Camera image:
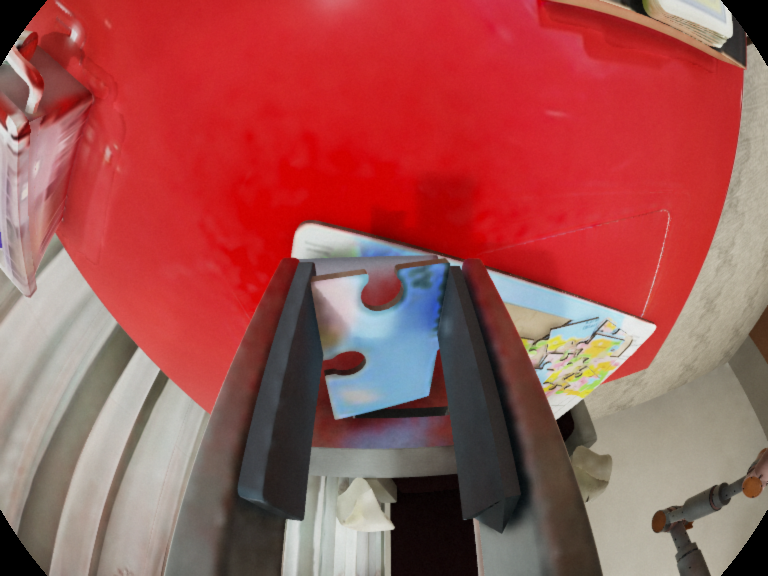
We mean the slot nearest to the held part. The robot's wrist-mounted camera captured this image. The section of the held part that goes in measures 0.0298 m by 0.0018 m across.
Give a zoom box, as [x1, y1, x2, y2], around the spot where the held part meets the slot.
[210, 190, 470, 450]
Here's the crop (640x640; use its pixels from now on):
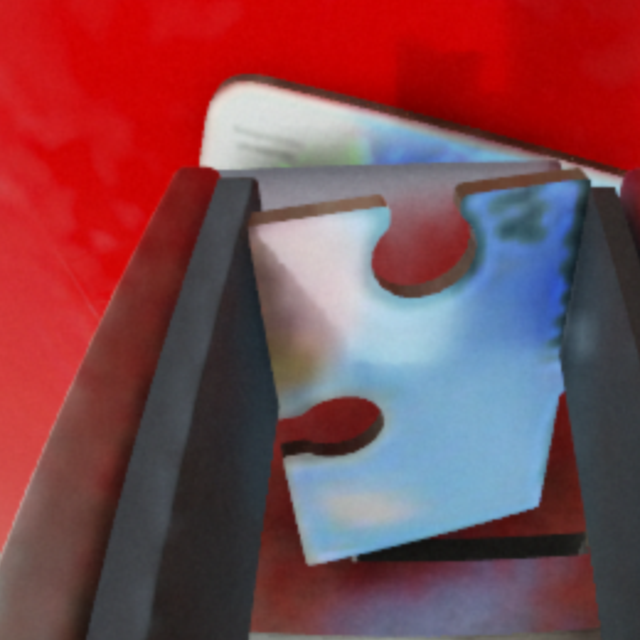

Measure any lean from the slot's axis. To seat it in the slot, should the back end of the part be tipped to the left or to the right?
left

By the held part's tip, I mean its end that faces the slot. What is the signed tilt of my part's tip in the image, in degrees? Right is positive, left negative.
-3°

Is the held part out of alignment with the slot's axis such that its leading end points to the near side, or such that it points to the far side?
Near side

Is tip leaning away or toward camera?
toward

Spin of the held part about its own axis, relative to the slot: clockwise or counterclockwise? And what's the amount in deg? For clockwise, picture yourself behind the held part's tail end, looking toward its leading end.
Counterclockwise, 16 degrees

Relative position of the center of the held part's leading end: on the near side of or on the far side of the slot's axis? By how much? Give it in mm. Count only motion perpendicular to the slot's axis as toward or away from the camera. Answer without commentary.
Near side, 1.6 mm

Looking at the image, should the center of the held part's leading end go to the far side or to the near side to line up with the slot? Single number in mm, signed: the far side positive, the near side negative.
1.6
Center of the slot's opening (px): (469, 549)
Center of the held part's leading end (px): (421, 535)
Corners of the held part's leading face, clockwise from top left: (304, 553), (528, 503), (533, 514), (307, 565)
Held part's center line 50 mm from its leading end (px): (433, 193)
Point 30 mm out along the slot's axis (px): (474, 418)
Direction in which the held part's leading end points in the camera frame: [-0.02, 0.80, 0.60]
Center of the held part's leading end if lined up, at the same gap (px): (470, 523)
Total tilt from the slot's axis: 5 degrees
